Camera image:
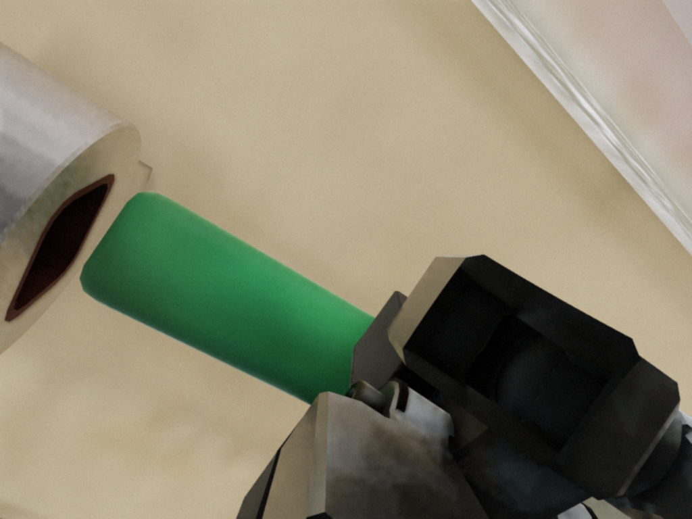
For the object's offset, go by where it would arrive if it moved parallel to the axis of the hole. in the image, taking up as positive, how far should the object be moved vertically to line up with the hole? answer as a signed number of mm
-5.6 mm
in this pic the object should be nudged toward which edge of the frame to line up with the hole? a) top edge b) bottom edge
b
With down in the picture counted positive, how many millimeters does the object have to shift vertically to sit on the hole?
5.6 mm
